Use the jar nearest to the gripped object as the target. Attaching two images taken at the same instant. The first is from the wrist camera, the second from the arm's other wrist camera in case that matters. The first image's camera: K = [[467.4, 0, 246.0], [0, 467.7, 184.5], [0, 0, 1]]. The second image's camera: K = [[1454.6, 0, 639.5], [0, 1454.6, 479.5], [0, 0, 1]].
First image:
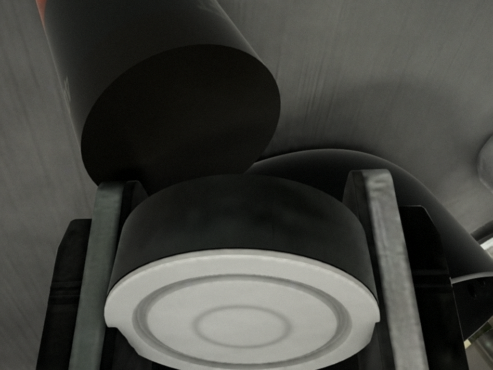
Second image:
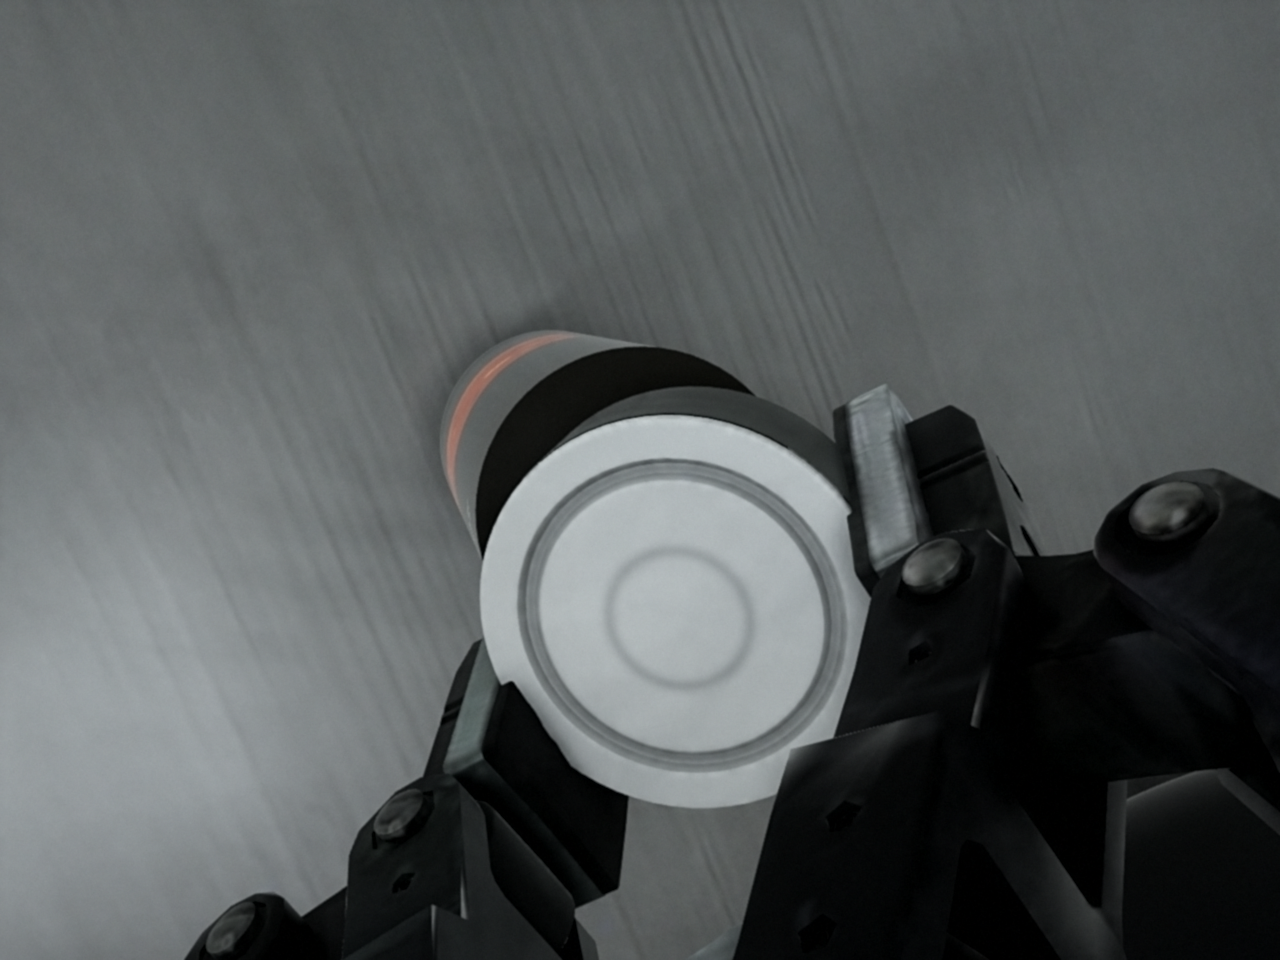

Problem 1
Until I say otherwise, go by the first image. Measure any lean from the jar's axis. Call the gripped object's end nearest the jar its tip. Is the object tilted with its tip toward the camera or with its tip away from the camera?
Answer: It's tilted 8.6° with its tip away from the camera.
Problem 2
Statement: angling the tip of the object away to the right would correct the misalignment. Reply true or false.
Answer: false
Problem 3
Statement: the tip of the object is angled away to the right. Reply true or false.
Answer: true
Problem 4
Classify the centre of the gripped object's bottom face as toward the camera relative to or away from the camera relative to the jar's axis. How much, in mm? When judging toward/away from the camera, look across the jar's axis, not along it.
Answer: 3 mm away
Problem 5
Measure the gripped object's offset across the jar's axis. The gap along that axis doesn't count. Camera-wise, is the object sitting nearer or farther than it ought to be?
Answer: farther
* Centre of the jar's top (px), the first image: (188, 137)
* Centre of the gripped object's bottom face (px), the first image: (243, 256)
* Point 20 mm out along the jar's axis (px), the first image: (227, 213)
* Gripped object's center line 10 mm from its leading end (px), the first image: (242, 311)
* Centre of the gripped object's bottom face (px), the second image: (701, 575)
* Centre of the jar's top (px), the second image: (640, 511)
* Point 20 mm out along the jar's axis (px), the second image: (675, 537)
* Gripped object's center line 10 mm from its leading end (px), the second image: (683, 609)
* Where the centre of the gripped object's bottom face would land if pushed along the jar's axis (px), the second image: (650, 534)
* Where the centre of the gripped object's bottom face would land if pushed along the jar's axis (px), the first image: (188, 148)
